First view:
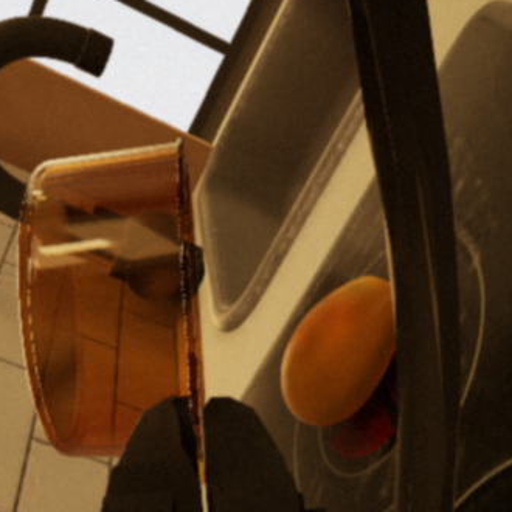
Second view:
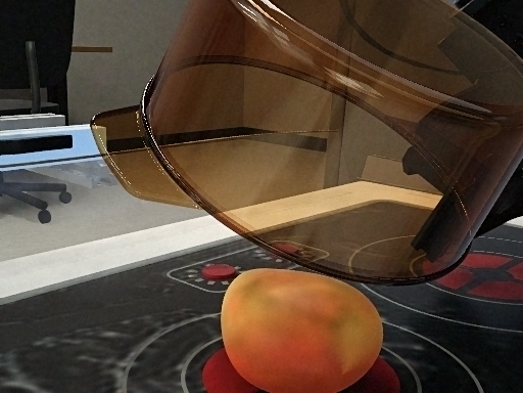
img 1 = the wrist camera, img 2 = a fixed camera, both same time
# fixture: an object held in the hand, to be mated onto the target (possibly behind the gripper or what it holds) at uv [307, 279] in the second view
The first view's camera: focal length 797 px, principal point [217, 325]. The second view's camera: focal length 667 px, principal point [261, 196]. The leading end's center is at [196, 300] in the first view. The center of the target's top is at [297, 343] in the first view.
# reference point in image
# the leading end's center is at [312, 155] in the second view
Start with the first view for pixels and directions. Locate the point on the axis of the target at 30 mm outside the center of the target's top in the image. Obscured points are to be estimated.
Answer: [199, 303]
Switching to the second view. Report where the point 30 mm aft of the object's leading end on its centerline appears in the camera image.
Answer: [369, 46]
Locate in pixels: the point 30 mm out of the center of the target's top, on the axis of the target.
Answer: [312, 161]
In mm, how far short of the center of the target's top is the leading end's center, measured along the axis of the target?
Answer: 31.3 mm
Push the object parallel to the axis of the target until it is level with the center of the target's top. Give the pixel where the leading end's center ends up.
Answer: [306, 279]
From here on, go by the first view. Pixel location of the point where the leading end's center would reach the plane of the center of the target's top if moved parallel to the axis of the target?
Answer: [298, 342]
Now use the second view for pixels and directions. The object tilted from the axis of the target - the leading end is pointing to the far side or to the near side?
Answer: Far side
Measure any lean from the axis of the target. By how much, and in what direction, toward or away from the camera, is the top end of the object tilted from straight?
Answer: 21° toward the camera
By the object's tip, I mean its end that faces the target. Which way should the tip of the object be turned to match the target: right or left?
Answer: Right
